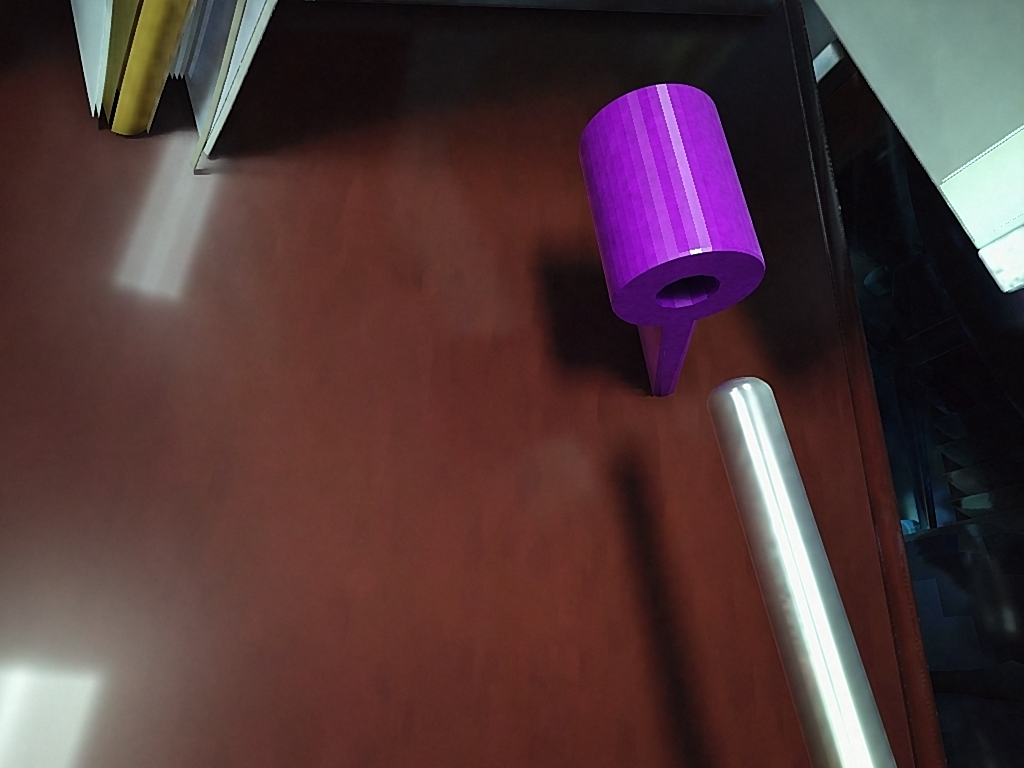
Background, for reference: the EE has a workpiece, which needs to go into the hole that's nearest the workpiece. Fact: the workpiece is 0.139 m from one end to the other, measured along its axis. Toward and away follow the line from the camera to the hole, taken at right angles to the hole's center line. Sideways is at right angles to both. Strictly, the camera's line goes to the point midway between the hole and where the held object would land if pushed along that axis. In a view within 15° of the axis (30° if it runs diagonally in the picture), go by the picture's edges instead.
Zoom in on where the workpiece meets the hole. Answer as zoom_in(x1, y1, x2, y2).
zoom_in(514, 130, 1024, 640)
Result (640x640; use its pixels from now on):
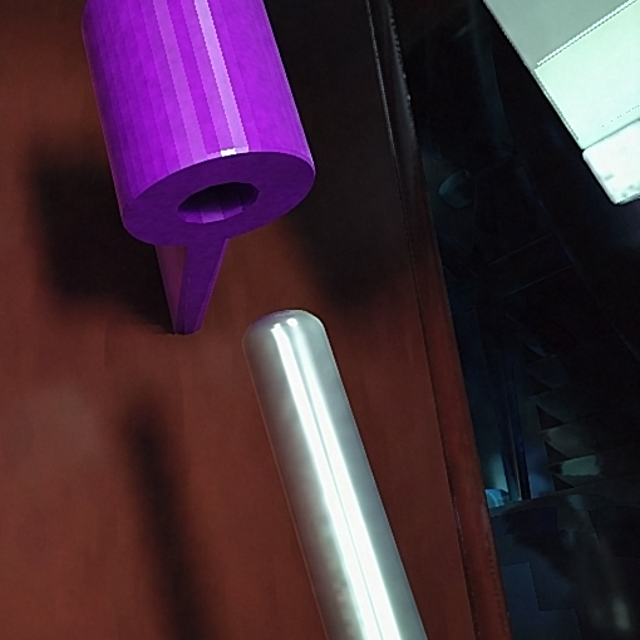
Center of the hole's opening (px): (217, 203)
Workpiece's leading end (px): (276, 318)
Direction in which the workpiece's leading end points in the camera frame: [-0.16, -0.91, 0.38]
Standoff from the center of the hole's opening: 18.6 mm
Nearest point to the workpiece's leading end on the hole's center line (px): (250, 329)
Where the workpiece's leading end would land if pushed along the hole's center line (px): (240, 189)
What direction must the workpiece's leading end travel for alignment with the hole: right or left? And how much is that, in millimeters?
Left, 3.4 mm
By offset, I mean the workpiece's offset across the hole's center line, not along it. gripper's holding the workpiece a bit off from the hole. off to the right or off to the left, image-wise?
to the right
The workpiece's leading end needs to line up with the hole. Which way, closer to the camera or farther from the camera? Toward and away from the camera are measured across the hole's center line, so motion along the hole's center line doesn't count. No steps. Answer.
Farther
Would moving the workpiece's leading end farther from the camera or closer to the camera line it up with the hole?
Farther
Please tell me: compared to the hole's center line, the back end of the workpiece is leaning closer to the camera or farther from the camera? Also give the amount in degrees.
Closer, 1 degree
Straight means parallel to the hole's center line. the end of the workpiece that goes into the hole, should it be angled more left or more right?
right
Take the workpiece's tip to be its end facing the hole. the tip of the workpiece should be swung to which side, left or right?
right
